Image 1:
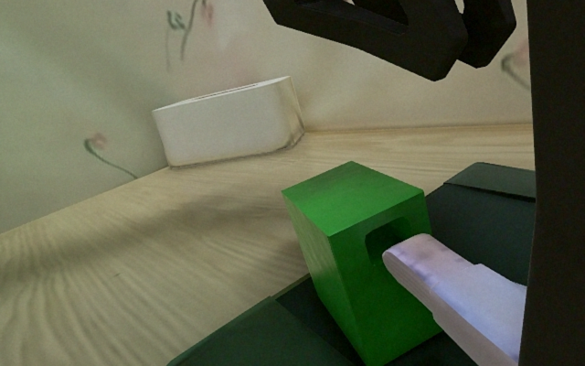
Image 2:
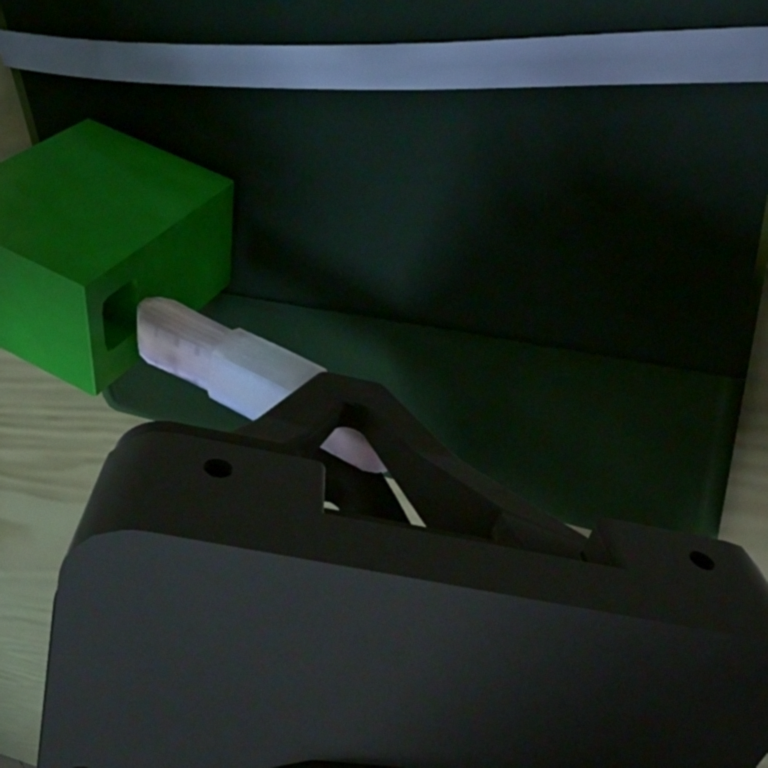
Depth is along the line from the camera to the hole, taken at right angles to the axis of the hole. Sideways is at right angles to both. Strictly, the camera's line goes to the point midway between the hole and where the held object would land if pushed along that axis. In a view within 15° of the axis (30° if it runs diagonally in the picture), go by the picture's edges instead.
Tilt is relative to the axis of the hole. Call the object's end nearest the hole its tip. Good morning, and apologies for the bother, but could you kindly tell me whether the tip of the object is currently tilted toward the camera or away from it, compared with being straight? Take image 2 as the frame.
Toward
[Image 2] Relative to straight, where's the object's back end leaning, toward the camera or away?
It's leaning away from the camera.
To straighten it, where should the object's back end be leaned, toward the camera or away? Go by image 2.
It should be leaned toward the camera.
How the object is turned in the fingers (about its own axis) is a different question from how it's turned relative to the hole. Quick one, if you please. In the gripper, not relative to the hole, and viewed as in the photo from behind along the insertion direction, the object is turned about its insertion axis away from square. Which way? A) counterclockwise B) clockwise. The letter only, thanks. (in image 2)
A
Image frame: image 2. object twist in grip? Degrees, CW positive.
-14°
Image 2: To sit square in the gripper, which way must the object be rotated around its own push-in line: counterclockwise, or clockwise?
It must be rotated clockwise, by 14 degrees.
